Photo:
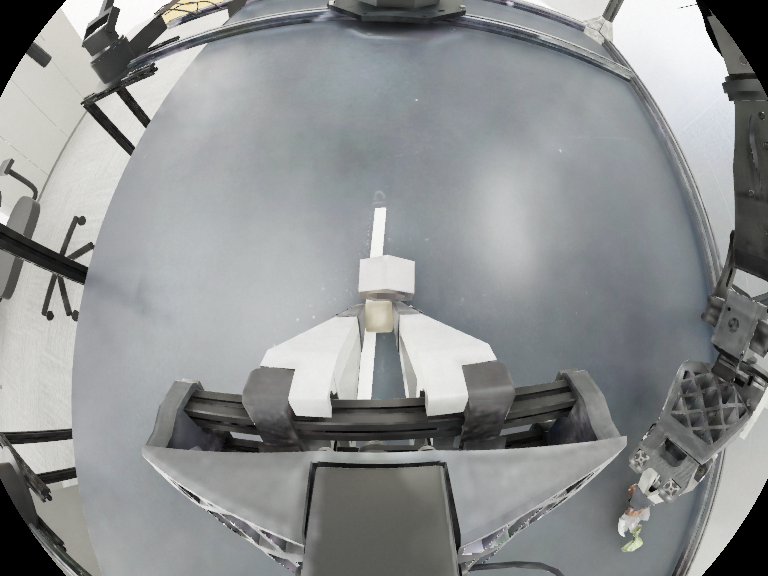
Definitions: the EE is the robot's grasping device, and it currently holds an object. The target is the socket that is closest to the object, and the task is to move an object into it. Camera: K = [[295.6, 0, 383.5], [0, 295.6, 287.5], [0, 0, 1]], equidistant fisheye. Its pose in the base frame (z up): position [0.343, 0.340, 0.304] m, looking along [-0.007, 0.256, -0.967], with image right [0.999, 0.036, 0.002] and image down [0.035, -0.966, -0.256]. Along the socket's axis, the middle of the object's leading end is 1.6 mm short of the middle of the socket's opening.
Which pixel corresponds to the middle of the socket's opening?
[386, 296]

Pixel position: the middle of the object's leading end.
[378, 301]

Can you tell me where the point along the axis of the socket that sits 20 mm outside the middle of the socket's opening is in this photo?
[384, 333]

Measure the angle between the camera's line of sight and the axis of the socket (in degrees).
77

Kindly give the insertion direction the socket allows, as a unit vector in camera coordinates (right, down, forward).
[0.04, -0.97, 0.26]

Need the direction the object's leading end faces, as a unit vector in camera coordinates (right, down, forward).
[-0.03, -0.97, 0.25]

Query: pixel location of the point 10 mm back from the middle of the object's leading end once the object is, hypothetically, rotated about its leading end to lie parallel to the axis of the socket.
[377, 319]

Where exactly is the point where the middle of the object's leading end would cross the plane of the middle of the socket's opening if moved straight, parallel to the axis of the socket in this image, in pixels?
[378, 299]

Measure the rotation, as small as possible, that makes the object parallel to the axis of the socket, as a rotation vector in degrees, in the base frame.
[0, 0, -4]

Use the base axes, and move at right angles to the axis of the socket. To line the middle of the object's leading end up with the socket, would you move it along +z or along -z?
+z

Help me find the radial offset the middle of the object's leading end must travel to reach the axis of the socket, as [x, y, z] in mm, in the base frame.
[4.2, 0.0, 7.8]

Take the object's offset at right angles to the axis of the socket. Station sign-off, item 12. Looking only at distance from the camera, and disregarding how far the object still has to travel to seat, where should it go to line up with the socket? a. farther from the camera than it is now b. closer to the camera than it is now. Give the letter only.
b

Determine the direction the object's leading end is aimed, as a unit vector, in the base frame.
[-0.06, 1.00, 0.01]
